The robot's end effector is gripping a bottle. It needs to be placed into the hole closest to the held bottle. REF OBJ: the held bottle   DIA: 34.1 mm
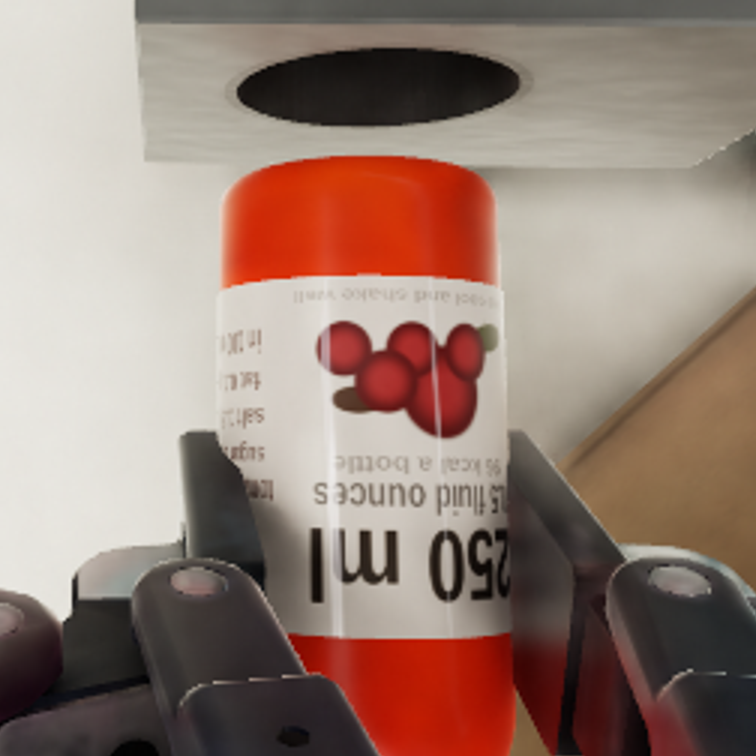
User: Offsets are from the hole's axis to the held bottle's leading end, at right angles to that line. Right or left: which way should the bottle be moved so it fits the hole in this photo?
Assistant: right

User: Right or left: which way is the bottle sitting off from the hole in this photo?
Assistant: left
